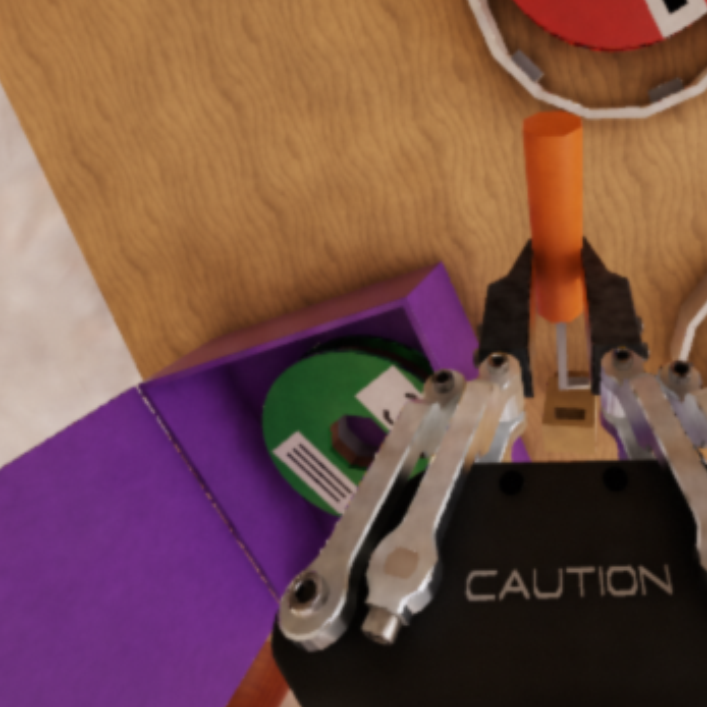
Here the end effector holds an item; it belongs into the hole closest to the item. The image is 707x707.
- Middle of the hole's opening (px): x=569, y=413
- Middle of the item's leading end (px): x=574, y=384
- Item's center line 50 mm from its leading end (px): x=572, y=306
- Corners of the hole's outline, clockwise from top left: x=554, y=407, x=585, y=408, x=585, y=420, x=553, y=418
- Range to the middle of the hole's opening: 24.7 cm
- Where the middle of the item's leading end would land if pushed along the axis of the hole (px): x=575, y=418

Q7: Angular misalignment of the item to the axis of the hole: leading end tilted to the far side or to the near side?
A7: Far side

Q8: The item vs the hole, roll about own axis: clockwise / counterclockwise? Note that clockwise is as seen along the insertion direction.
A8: Counterclockwise

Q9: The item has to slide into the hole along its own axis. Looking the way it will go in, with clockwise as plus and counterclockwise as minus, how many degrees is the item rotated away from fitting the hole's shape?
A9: -8°

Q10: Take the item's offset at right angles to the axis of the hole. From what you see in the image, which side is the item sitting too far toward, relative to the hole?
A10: The right

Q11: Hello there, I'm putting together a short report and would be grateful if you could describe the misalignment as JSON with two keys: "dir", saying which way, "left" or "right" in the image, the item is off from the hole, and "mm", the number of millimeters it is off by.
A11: {"dir": "right", "mm": 3}
